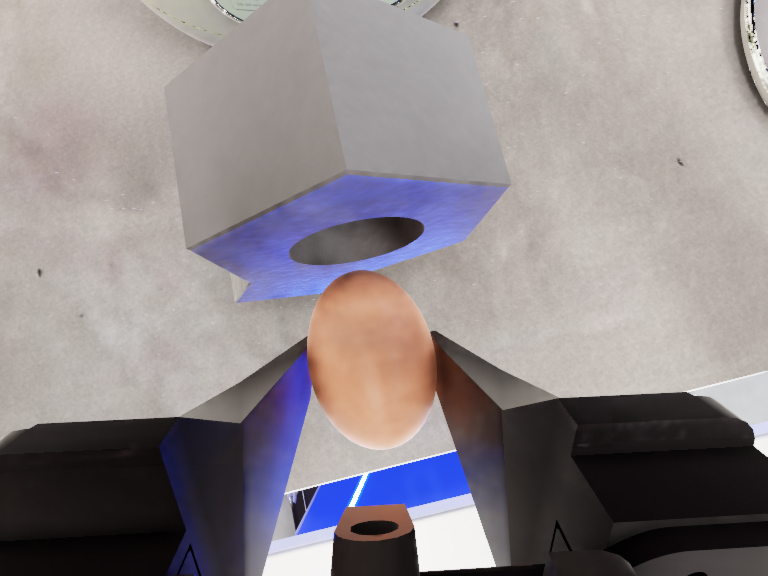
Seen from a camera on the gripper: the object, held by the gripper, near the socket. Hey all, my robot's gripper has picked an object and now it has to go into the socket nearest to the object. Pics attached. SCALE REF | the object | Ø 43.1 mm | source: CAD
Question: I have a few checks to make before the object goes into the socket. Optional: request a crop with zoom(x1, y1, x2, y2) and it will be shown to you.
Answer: zoom(70, 130, 500, 560)
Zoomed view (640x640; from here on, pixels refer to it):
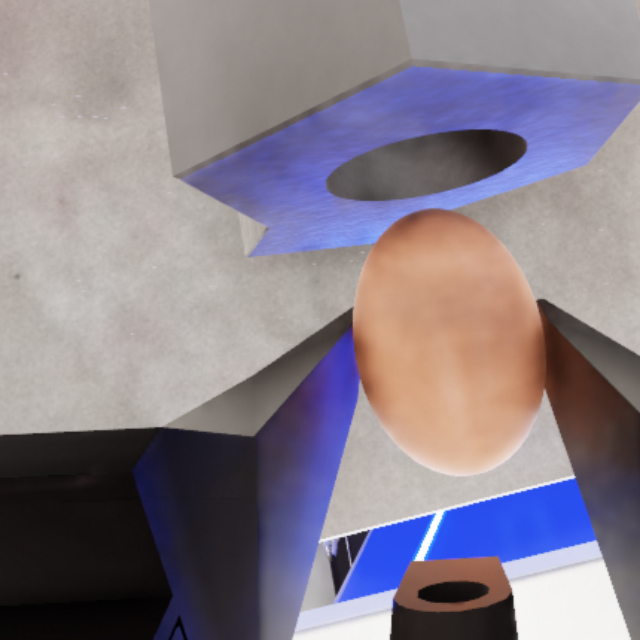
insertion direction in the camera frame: [-0.21, -0.96, 0.16]
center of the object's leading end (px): [421, 209]
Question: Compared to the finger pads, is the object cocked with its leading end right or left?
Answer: left
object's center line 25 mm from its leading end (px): [444, 315]
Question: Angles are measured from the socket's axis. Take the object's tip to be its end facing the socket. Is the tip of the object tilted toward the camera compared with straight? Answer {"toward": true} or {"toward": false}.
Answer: {"toward": true}
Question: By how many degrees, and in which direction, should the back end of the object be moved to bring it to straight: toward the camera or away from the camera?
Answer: 11°, toward the camera
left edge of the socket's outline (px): [327, 190]
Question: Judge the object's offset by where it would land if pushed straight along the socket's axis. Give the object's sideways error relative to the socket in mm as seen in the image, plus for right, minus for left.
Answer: -4 mm
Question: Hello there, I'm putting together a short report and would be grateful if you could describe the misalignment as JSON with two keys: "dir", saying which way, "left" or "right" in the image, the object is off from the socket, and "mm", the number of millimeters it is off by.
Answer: {"dir": "left", "mm": 4}
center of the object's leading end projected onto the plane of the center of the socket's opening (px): [412, 167]
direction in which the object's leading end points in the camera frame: [-0.21, -0.98, -0.03]
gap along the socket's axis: 10 mm
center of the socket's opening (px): [428, 170]
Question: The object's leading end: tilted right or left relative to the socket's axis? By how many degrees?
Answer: 0°
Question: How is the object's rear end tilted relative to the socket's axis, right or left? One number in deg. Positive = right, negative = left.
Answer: 0
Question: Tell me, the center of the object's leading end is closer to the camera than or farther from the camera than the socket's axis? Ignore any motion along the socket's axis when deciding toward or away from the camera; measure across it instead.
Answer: closer
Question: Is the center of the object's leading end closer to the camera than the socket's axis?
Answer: yes
